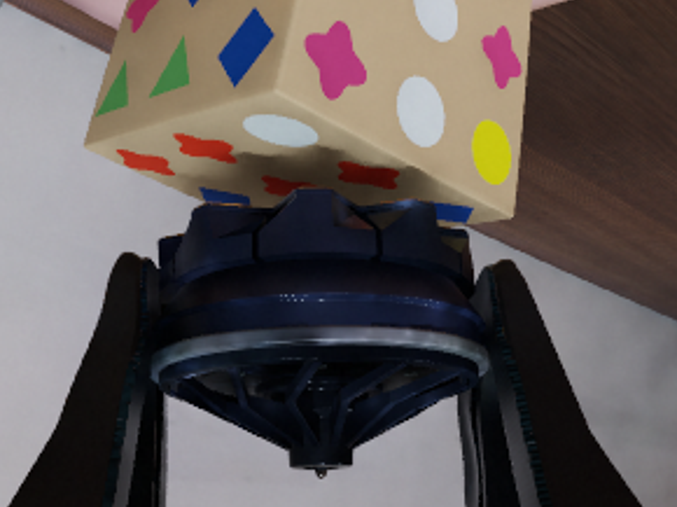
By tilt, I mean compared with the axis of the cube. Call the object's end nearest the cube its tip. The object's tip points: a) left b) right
a
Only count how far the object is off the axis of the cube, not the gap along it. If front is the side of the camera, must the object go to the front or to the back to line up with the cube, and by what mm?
To the back, 8 mm.
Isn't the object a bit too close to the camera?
Yes
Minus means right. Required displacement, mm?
5 mm
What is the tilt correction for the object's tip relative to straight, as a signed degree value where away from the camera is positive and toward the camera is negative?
-6°
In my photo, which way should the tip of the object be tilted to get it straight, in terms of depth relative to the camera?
Toward the camera
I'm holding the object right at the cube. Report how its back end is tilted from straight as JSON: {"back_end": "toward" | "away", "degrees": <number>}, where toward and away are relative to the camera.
{"back_end": "toward", "degrees": 6}
